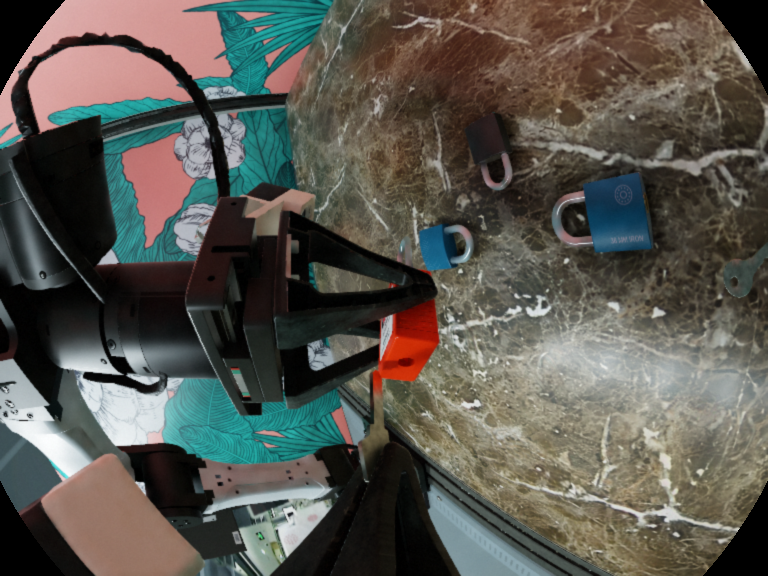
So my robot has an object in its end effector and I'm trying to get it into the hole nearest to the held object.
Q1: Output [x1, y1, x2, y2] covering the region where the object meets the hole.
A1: [310, 310, 450, 450]
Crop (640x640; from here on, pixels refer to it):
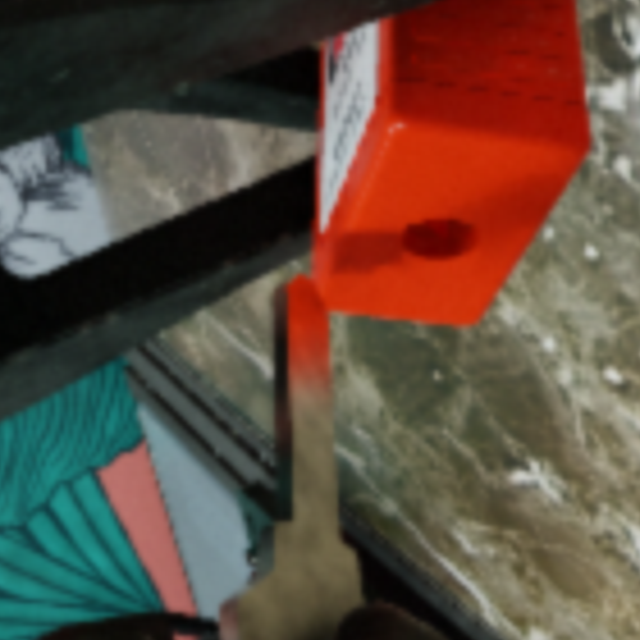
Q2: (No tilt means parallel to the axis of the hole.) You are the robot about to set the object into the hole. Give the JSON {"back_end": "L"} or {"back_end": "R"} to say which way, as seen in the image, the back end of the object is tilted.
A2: {"back_end": "R"}
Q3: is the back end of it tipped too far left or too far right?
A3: right
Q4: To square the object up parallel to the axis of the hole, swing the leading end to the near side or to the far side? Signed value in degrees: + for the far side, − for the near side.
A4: -1
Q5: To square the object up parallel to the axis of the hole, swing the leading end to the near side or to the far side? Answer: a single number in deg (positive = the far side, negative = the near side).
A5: -1
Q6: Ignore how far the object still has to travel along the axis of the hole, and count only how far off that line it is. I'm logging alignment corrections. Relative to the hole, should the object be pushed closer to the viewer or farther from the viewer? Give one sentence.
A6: It should be pushed closer to the viewer.
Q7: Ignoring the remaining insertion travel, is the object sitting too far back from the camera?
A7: Yes.
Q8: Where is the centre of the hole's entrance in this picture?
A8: (439, 239)
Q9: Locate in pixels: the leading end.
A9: (299, 278)
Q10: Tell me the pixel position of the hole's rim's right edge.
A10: (480, 239)
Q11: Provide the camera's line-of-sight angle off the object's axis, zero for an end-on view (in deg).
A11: 60
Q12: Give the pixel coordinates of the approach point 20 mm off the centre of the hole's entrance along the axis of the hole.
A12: (443, 416)
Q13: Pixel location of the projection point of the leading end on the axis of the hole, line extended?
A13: (440, 252)
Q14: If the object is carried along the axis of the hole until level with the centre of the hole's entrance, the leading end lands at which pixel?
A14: (299, 265)
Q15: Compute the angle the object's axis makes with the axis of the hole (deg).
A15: 4
